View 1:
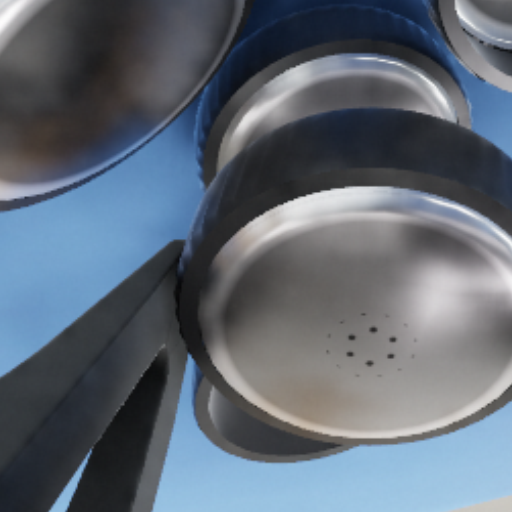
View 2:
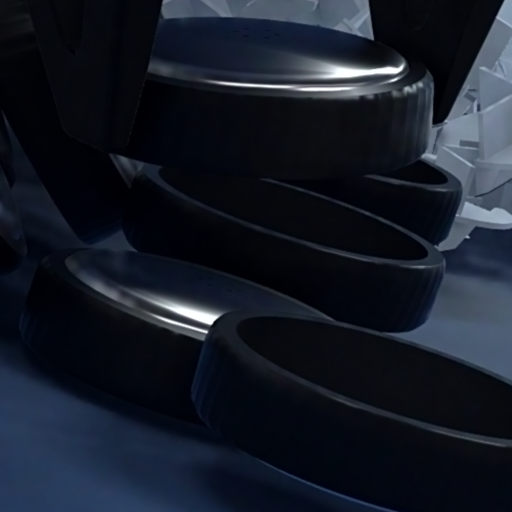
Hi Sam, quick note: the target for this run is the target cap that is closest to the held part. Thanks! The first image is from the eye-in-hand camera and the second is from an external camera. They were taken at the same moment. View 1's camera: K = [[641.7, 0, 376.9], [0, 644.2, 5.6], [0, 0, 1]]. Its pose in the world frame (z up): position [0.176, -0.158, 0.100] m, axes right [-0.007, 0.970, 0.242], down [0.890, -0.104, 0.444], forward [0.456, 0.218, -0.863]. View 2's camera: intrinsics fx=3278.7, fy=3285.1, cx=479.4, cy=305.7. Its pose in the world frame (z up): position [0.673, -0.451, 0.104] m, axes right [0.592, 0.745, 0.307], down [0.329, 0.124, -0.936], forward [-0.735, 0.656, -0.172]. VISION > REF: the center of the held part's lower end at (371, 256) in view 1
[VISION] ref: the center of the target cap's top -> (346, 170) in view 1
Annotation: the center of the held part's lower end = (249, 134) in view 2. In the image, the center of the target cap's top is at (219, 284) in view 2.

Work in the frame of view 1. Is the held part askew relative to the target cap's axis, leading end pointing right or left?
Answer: Right

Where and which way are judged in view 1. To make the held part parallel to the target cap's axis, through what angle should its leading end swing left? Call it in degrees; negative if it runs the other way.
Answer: 13

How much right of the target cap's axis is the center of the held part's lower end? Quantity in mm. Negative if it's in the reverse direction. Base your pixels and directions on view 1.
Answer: 0

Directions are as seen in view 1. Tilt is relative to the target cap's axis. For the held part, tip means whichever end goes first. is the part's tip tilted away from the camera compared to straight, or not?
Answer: yes

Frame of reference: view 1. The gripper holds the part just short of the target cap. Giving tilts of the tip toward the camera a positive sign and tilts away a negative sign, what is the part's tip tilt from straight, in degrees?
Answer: -6°

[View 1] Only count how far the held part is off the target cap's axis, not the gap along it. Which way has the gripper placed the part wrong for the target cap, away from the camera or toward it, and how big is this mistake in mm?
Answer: Toward the camera, 3 mm.

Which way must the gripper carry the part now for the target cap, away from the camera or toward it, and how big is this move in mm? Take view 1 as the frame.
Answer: Away from the camera, 3 mm.
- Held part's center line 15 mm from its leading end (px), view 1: (371, 338)
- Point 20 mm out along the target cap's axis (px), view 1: (370, 249)
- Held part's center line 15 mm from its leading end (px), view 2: (255, 41)
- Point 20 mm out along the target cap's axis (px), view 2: (256, 165)
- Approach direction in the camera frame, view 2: [-0.31, 0.94, 0.17]
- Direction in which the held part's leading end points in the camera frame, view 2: [-0.09, 0.96, 0.28]
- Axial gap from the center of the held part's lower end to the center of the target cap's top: 24 mm
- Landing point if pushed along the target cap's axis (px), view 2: (205, 277)
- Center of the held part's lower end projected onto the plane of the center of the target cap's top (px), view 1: (342, 158)
